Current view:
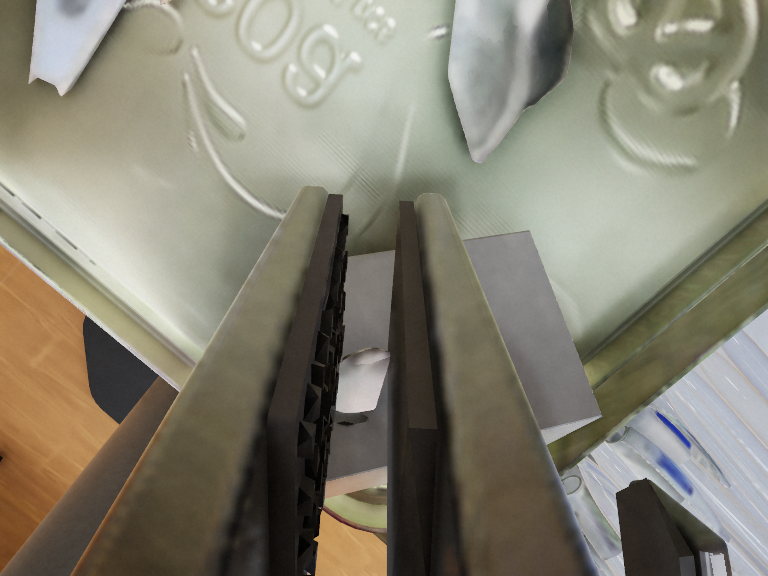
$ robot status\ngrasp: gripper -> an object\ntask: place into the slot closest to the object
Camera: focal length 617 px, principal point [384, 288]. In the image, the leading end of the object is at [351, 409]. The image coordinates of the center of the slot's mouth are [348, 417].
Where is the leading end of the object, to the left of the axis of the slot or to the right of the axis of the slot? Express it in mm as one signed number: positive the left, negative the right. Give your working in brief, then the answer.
Leading end at [351, 409], slot at [348, 417]
Gap along the axis ≈ 30.2 mm
Pushed straight in, it lands at [334, 447]
Its miss has a component of 12.6 px to the left
Scale that way ≈ 4.92 px/mm
Offset = 12.6 / 4.92 = 2.6 mm
Final answer: 2.6
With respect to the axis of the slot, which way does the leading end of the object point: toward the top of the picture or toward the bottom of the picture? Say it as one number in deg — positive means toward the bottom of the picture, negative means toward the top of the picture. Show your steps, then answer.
Leading end at [351, 409]
10 mm back along its center line: [361, 377]
If it were straight, that would be at [359, 392]
The difference has a component of 15.8 px toward the top of the picture
At about 6.76 px/mm, that's 15.8 / 6.76 = 2.3 mm
Its back end leans asin(2.3 / 10) = 13° that way, so its leading end points toward the bottom of the picture
Final answer: 13
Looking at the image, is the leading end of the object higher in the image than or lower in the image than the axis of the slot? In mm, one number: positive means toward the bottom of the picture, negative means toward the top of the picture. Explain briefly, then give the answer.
Leading end at [351, 409], slot at [348, 417]
Gap along the axis ≈ 30.2 mm
Pushed straight in, it lands at [334, 447]
Its miss has a component of 30.6 px toward the bottom of the picture
Scale that way ≈ 4.95 px/mm
Offset = 30.6 / 4.95 = 6.2 mm
Final answer: 6.2
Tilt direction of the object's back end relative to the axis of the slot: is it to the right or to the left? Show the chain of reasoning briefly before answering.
Leading end at [351, 409]
10 mm back along its center line: [361, 377]
If it were straight, that would be at [359, 392]
The difference has a component of 2.0 px to the right
At about 6.94 px/mm, that's 2.0 / 6.94 = 0.3 mm
Its back end leans asin(0.3 / 10) = 2° that way, so its leading end points to the left
Final answer: right
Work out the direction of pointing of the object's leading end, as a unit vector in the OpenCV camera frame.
[-0.18, 0.62, 0.76]
